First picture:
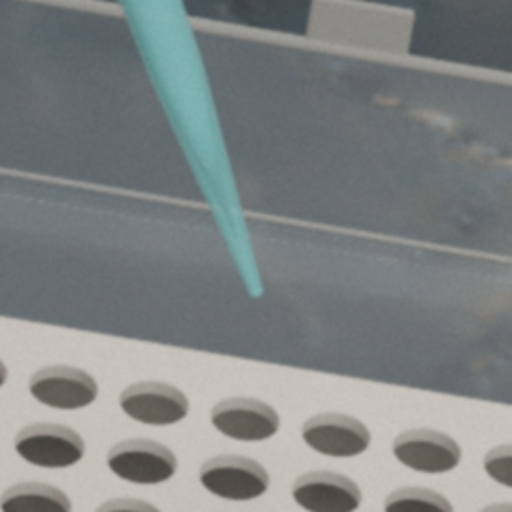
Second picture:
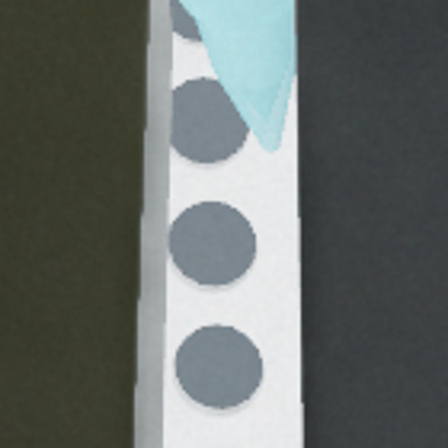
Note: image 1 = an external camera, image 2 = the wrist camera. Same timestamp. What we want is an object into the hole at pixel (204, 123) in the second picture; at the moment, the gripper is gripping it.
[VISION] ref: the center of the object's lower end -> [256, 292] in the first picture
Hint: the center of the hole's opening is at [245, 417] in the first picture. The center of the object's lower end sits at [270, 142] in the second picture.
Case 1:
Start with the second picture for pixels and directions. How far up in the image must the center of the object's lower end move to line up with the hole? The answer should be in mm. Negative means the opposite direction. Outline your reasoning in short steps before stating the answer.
Leading end at [270, 142], hole at [204, 123]
Gap along the axis ≈ 13.4 mm
Pushed straight in, it lands at [274, 107]
Its miss has a component of 17.7 px up in the image
Scale that way ≈ 11.76 px/mm
Offset = 17.7 / 11.76 = 1.5 mm
Final answer: -1.5

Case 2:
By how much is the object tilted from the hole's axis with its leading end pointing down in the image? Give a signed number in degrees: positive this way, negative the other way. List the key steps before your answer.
Leading end at [270, 142]
30 mm back along its center line: [254, 52]
If it were straight, that would be at [261, 242]
The difference has a component of 181.0 px up in the image
At about 14.61 px/mm, that's 181.0 / 14.61 = 12.4 mm
Its back end leans asin(12.4 / 30) = 24° that way, so its leading end points down in the image
Final answer: +24

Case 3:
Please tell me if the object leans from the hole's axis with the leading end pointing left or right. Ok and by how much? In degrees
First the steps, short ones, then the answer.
Leading end at [270, 142]
30 mm back along its center line: [254, 52]
If it were straight, that would be at [261, 242]
The difference has a component of 8.5 px left
At about 14.59 px/mm, that's 8.5 / 14.59 = 0.6 mm
Its back end leans asin(0.6 / 30) = 1° that way, so its leading end points right
Final answer: 1° right
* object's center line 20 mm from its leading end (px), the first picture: [204, 151]
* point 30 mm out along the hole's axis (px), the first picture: [280, 209]
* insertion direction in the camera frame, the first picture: [-0.15, 0.79, 0.59]
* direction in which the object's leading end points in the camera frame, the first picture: [0.27, 0.79, 0.54]
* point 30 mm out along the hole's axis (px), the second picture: [186, 212]
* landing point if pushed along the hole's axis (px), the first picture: [241, 384]

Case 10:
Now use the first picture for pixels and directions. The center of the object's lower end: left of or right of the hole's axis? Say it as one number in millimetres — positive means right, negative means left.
-1.1

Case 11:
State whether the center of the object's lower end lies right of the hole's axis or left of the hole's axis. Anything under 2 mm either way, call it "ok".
ok
